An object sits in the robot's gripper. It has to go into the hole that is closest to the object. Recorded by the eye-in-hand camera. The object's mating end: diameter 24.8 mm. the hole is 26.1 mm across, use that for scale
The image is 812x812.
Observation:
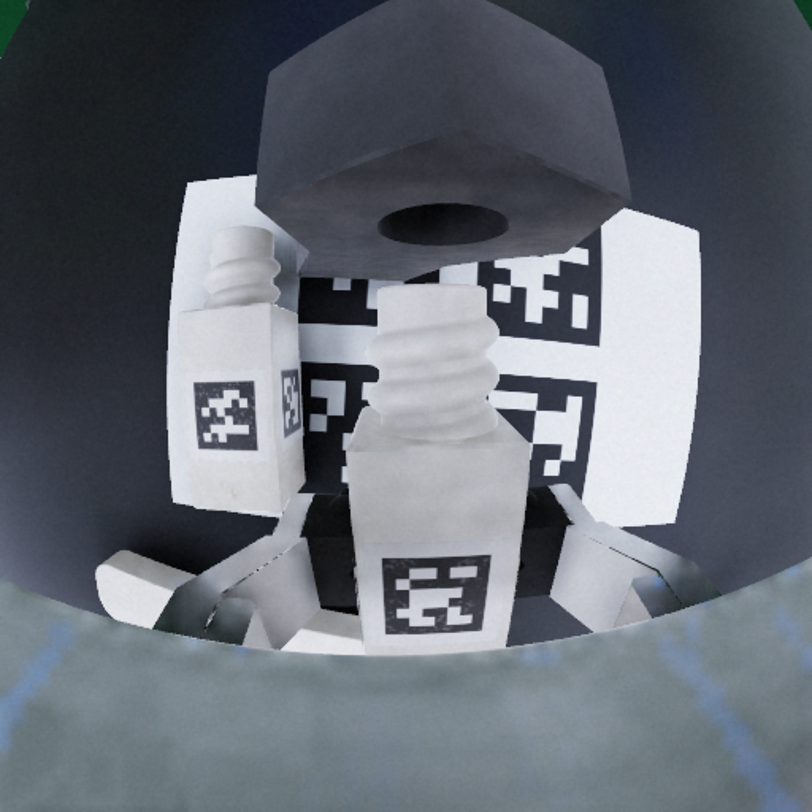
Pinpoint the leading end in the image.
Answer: (431, 287)
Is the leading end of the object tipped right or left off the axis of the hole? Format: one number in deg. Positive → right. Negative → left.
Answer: +1
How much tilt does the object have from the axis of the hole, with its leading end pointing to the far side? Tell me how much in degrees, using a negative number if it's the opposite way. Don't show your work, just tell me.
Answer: -6
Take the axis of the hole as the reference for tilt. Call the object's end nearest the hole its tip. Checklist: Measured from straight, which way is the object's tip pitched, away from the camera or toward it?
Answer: The tip is pitched 6° toward the camera.
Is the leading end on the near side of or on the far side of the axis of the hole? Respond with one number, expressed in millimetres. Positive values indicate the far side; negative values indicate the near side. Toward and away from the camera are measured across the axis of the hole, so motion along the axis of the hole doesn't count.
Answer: -3.7
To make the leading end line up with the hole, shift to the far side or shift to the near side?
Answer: far side
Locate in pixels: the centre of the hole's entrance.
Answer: (443, 227)
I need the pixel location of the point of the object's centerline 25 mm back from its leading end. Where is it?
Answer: (433, 420)
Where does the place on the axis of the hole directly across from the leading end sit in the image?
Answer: (445, 290)
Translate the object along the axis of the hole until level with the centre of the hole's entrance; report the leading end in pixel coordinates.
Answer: (429, 221)
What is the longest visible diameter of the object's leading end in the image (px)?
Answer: 109 px
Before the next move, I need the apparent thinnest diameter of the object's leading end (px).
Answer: 8 px
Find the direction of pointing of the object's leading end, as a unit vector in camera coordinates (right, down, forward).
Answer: [-0.02, -0.97, -0.22]
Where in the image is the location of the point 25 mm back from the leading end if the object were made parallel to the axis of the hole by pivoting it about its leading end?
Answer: (434, 423)
